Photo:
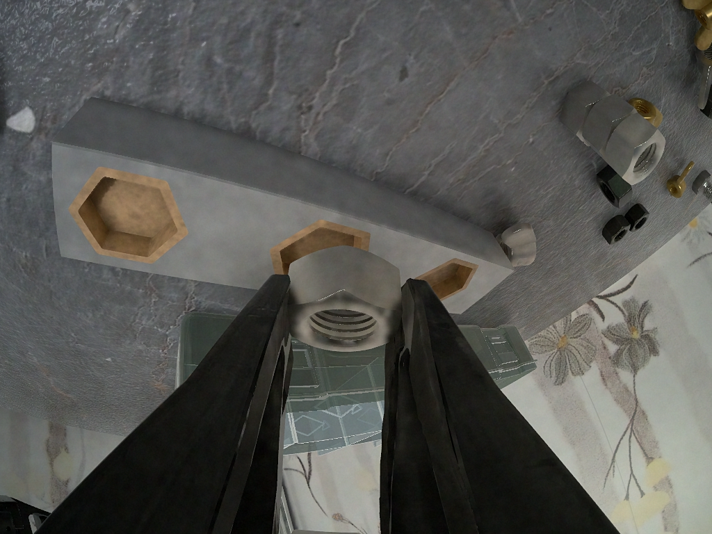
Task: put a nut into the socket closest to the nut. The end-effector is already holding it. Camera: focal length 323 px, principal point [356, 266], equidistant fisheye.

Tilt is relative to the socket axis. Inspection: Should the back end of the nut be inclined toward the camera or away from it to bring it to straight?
The back end should be inclined 3° away from the camera.

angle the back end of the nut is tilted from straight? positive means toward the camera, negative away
+3°

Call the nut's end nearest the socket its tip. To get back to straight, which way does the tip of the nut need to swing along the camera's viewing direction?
Toward the camera

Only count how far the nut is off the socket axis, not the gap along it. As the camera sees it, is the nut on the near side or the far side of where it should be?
the near side

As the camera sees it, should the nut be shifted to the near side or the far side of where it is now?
the far side

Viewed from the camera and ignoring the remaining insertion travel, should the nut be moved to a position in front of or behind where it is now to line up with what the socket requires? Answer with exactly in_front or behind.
behind

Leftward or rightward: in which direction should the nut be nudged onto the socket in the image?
Leftward

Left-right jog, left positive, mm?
4.4 mm

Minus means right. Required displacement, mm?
4.4 mm

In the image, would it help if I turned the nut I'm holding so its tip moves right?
No

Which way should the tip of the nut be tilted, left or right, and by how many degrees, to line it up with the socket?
Left, 16 degrees

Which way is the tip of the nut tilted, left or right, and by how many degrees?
Right, 16 degrees
